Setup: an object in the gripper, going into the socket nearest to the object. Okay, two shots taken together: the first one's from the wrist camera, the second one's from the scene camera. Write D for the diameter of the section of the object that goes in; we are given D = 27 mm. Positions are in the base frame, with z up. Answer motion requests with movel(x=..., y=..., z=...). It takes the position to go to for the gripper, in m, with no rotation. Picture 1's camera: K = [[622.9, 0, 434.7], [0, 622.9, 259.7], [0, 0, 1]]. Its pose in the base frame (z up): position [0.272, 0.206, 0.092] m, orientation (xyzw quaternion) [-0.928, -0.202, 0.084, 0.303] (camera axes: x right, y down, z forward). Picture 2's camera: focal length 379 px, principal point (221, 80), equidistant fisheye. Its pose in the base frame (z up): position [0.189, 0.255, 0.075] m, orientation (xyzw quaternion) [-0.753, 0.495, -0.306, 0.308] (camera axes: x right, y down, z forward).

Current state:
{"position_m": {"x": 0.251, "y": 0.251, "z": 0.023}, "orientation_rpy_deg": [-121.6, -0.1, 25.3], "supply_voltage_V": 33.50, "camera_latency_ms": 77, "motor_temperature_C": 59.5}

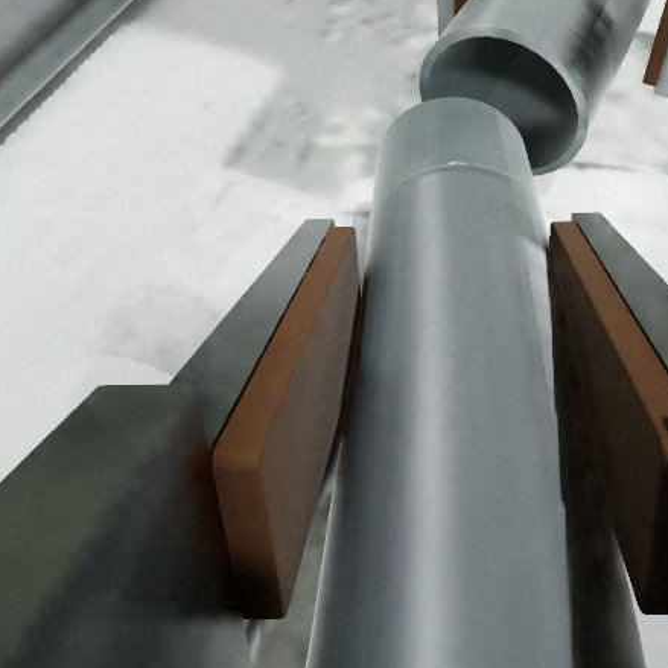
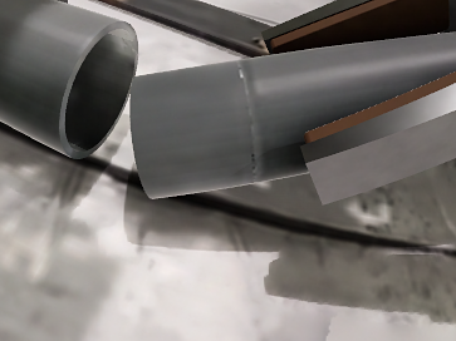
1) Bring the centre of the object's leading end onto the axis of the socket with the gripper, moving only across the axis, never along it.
movel(x=0.255, y=0.251, z=0.027)
